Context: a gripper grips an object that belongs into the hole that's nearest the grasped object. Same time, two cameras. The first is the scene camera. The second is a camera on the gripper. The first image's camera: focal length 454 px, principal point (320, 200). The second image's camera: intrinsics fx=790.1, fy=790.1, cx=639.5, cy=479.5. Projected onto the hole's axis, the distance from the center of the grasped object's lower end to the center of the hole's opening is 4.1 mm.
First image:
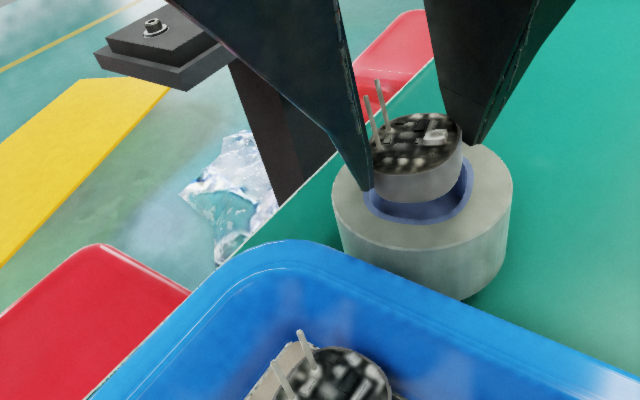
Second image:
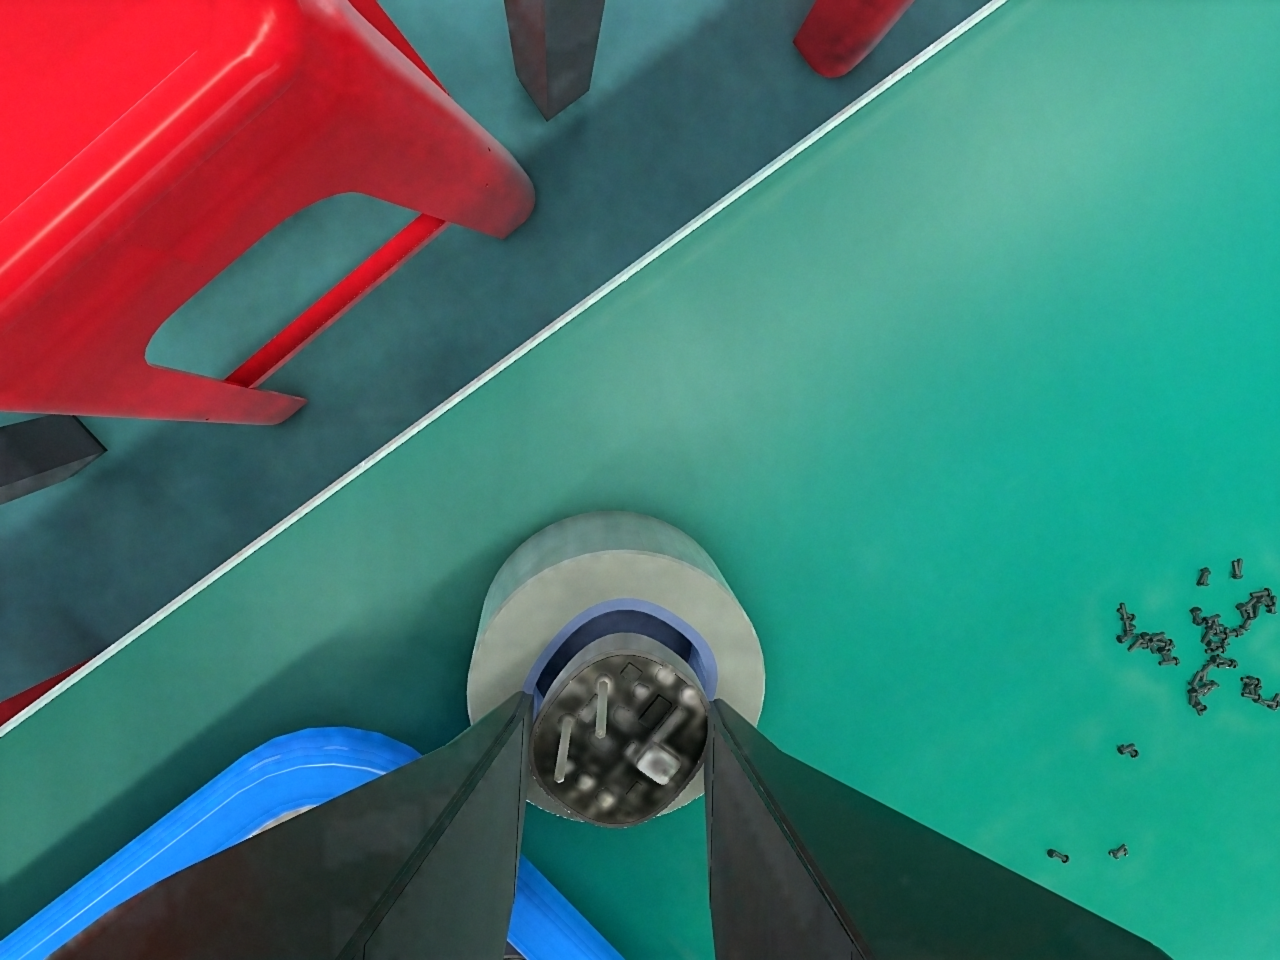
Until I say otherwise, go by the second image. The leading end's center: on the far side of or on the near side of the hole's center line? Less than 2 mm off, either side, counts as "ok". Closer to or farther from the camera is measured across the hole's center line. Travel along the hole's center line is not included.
ok
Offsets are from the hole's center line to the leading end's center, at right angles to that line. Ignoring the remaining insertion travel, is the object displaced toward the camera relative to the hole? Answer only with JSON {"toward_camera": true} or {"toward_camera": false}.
{"toward_camera": false}
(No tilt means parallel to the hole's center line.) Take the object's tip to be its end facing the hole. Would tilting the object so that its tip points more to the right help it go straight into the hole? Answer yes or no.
no
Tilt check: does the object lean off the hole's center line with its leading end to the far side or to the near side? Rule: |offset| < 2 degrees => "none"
far side
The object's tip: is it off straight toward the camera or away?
Away, by 5°.
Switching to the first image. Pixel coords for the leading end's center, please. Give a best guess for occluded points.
(417, 172)
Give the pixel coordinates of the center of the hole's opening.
(417, 182)
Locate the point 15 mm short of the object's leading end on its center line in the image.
(407, 126)
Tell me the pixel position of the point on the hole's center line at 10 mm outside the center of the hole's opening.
(415, 154)
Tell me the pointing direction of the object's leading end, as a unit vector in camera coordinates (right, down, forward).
[0.30, 0.74, 0.61]
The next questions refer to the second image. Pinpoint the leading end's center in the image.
(621, 710)
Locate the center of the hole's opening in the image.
(619, 694)
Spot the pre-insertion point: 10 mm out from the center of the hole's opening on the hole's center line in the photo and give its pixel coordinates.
(624, 725)
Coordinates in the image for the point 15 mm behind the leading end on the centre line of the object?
(620, 756)
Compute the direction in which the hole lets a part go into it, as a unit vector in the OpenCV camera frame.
[-0.11, -0.22, 0.97]
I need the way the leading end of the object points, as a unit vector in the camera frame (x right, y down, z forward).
[-0.02, -0.14, 0.99]
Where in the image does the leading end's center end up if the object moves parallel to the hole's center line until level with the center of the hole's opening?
(618, 697)
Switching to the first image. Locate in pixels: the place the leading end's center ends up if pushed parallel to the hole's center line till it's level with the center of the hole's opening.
(418, 183)
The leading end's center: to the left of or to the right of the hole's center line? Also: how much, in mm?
0.2 mm right
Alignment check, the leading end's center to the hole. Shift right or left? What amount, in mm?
0.2 mm left
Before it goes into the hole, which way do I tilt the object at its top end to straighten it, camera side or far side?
Camera side
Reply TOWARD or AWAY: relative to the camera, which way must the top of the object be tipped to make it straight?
TOWARD
